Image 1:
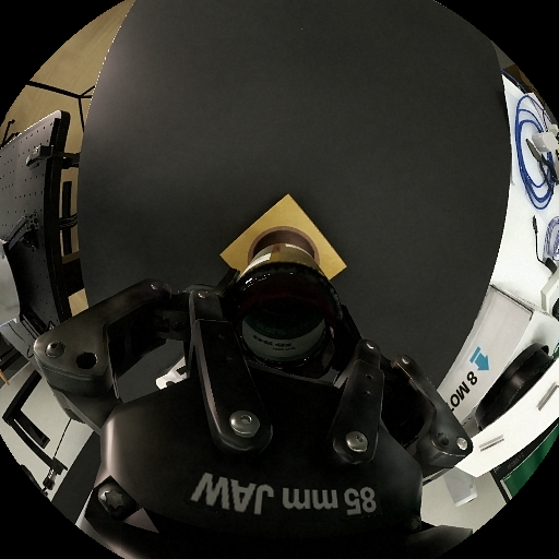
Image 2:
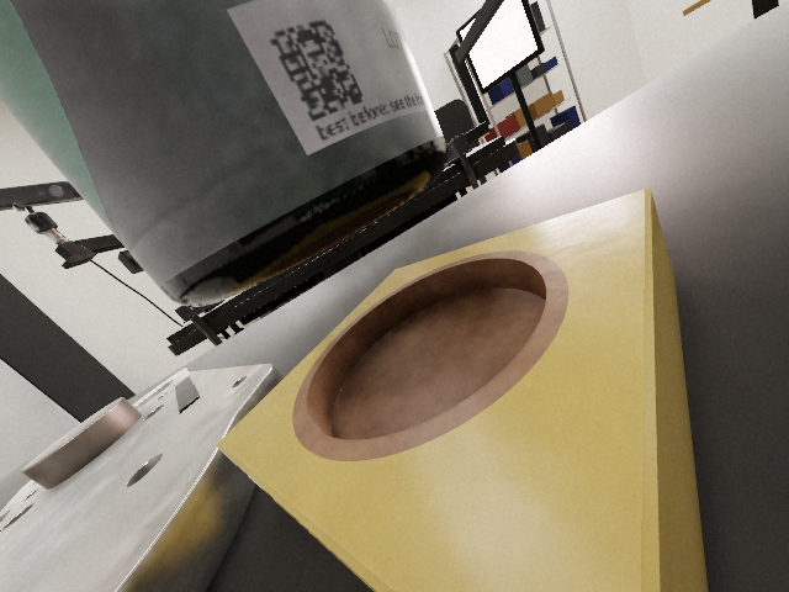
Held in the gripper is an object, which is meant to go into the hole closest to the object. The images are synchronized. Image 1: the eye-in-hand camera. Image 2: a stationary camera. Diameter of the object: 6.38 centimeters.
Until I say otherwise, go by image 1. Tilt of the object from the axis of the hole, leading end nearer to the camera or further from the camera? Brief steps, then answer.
Leading end at (283, 277)
50 mm back along its center line: (283, 297)
If it were straight, that would be at (281, 301)
The difference has a component of 4.6 px nearer to the camera
At about 1.32 px/mm, that's 4.6 / 1.32 = 3.5 mm
Its tail end leans asin(3.5 / 50) = 4° that way, so its leading end points further from the camera
Final answer: further

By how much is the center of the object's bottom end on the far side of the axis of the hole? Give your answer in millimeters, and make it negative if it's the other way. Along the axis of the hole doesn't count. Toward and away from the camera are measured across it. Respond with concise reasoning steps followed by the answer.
Image 1: leading end at (283, 277), hole at (283, 262)
Image 2: leading end at (325, 236), hole at (412, 327)
Let g be the gap along the axis, d the offset away from image 1's camera, and s the offset to the right in image 1
s ≈ 1.6 mm
In image 1 it looks 13.9 mm out along the axis: 0.26 g + 0.96 d - 0.01 s = 13.9
In image 2 it looks 28.4 mm out along the axis: 0.91 g + 0.04 d - 0.42 s = 28.4
Solving: g = 31.7 mm, d = 5.9 mm
Final answer: 5.9

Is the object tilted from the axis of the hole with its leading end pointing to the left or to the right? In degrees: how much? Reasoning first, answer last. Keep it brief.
Leading end at (283, 277)
50 mm back along its center line: (283, 297)
If it were straight, that would be at (281, 301)
The difference has a component of 1.8 px to the right
At about 1.46 px/mm, that's 1.8 / 1.46 = 1.2 mm
Its tail end leans asin(1.2 / 50) = 1° that way, so its leading end points to the left
Final answer: left, 1°
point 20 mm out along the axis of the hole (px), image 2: (373, 264)
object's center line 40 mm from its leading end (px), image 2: (212, 43)
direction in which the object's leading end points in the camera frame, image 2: [0.45, 0.83, 0.34]
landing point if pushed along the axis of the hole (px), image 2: (395, 340)
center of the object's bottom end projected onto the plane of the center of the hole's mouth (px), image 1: (284, 267)
